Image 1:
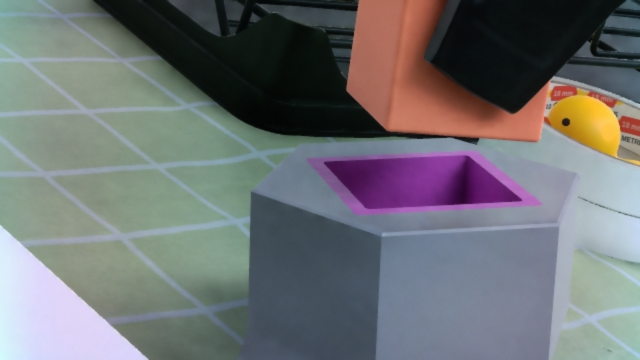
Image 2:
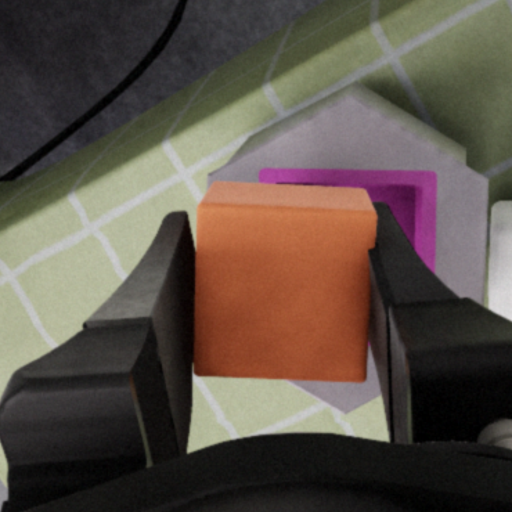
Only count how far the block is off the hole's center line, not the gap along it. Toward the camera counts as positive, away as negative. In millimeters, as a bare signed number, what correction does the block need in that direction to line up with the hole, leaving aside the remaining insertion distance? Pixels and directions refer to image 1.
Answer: -15
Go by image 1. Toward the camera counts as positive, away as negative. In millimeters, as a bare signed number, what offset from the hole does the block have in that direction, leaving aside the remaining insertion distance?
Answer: 15
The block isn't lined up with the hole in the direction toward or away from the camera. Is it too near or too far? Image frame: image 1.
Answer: Too near
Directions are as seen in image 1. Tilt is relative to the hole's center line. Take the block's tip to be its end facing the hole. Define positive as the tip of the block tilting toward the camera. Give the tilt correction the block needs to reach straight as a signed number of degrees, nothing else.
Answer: -2
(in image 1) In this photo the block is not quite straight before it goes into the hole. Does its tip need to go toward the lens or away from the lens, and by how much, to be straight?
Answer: Away from the lens, 2°
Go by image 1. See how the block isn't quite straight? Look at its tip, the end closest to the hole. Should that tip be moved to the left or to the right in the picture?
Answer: Right
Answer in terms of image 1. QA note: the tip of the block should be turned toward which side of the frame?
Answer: Right
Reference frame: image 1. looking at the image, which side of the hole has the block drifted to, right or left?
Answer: right
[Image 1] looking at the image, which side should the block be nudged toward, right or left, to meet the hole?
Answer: left
